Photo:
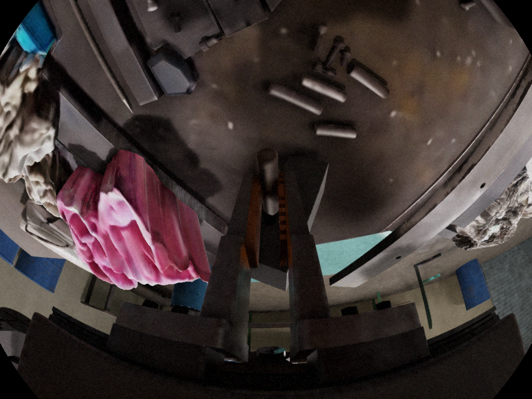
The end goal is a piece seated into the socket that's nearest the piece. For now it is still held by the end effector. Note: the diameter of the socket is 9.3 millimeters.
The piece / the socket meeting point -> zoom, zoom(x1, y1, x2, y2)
zoom(210, 150, 310, 250)
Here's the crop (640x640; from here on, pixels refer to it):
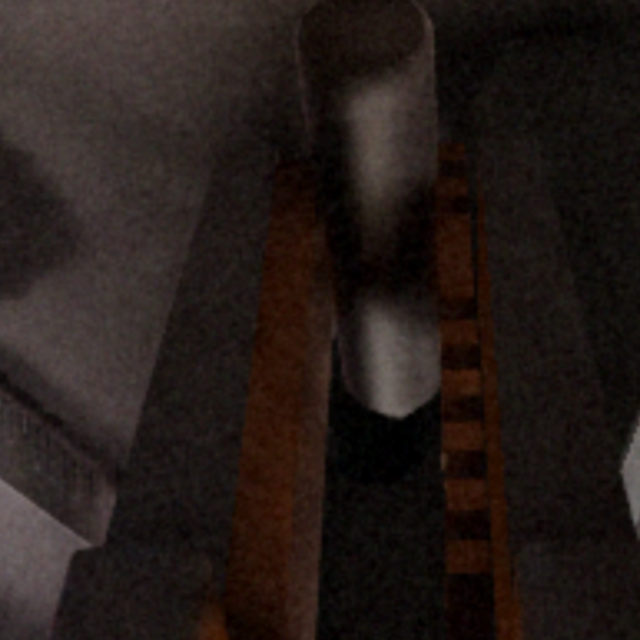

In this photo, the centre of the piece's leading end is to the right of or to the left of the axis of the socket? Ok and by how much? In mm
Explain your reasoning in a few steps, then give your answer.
Leading end at (397,406), socket at (377,441)
Gap along the axis ≈ 4.8 mm
Pushed straight in, it lands at (399,439)
Its miss has a component of 21.4 px to the right
Scale that way ≈ 11.3 px/mm
Offset = 21.4 / 11.3 = 1.9 mm
Answer: Right, 1.9 mm

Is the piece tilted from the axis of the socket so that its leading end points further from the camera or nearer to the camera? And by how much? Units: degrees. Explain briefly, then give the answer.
Leading end at (397,406)
30 mm back along its center line: (376,177)
If it were straight, that would be at (377,137)
The difference has a component of 36.9 px nearer to the camera
At about 9.65 px/mm, that's 36.9 / 9.65 = 3.8 mm
Its tail end leans asin(3.8 / 30) = 7° that way, so its leading end points further from the camera
Answer: Further, 7°

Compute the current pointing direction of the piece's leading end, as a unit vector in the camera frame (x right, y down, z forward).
[0.07, 0.57, 0.82]
